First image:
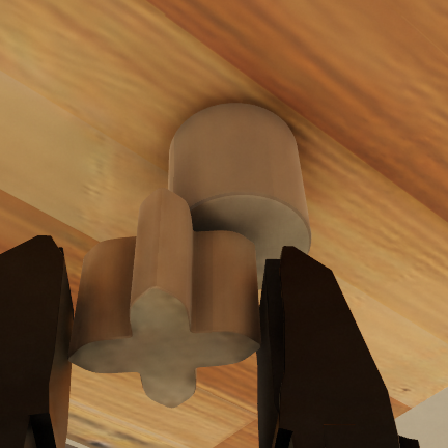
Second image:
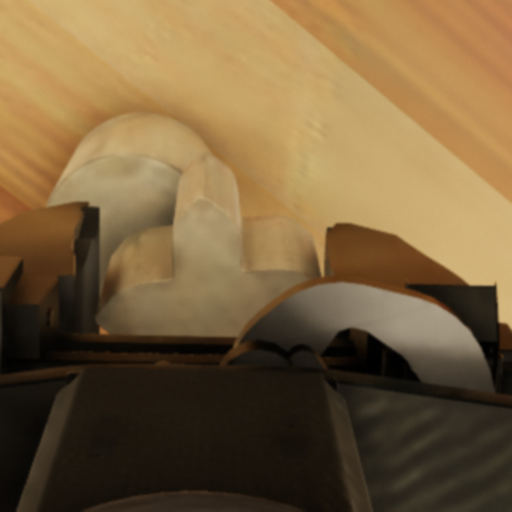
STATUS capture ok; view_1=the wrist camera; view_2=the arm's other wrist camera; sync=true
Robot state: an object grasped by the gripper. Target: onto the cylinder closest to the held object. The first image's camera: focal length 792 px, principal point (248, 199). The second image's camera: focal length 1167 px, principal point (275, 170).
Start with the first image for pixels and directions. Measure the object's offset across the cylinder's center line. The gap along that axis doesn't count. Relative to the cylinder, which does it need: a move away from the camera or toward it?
away
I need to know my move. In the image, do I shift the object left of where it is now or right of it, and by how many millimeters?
Right of it, 13.8 mm
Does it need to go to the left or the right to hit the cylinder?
right
